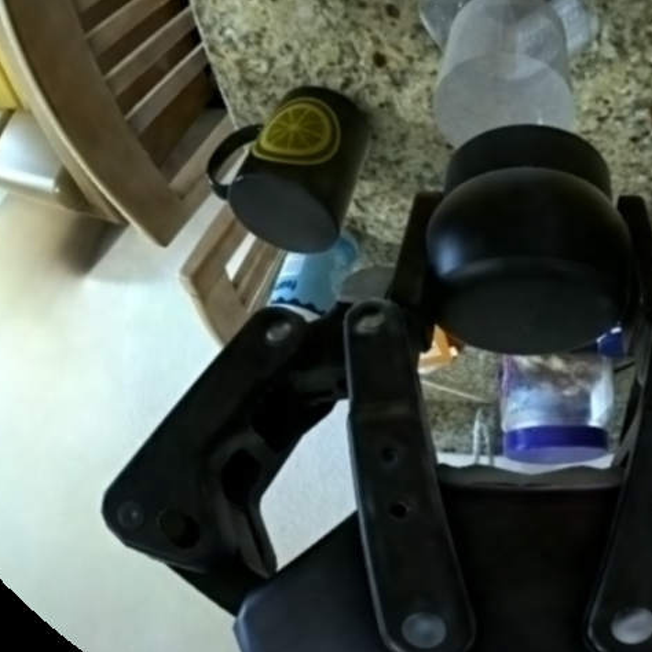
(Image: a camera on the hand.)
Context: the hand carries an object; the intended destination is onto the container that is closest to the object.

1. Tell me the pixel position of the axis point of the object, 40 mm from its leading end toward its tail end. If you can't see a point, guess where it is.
(525, 311)

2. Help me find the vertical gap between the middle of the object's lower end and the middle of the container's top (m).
0.0155 m

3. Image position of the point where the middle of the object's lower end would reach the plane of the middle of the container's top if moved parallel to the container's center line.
(527, 150)

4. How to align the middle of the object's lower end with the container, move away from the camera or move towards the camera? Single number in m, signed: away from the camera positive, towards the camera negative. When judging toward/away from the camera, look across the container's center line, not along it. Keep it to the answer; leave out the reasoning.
-0.0143

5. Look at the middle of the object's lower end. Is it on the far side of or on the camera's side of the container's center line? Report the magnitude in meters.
far side, 0.0143 m

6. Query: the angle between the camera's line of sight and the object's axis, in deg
47 deg

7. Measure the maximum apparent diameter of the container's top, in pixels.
144 px

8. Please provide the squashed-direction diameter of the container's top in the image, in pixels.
112 px

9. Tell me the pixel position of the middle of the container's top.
(503, 113)

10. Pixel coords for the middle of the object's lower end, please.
(527, 187)

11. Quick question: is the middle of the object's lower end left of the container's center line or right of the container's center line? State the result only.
right

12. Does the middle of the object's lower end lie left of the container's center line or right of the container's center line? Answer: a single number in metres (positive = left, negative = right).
-0.0074

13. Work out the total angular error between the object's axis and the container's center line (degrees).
1 deg
